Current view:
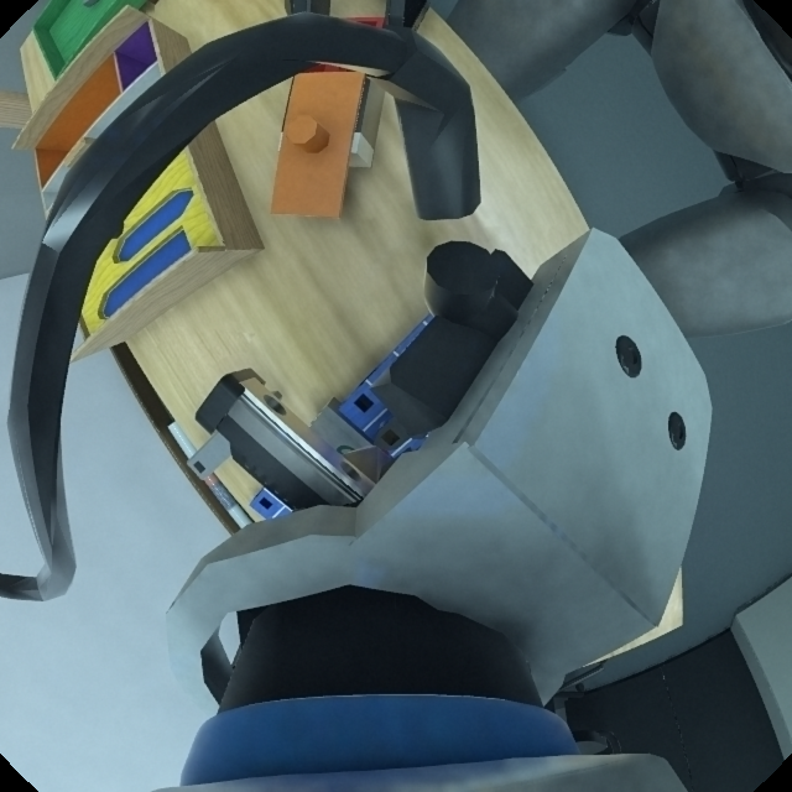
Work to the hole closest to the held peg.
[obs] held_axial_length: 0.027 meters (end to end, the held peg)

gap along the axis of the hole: 20 mm
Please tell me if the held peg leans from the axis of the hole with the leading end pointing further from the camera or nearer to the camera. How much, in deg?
Can't tell exactly from this view: probably between 38 degrees nearer and 11 degrees further. I'd look again from closer, or from another side.
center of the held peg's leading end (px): [384, 453]
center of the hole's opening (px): [390, 437]
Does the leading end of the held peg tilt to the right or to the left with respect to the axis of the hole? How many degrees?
Can't tell exactly from this view: somewhere between 38 degrees left and 11 degrees right. A closer look or another angle would help.
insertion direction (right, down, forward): [0.13, -0.37, 0.92]
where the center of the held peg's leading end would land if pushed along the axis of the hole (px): [390, 433]
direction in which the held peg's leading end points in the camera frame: [0.08, -0.30, 0.95]
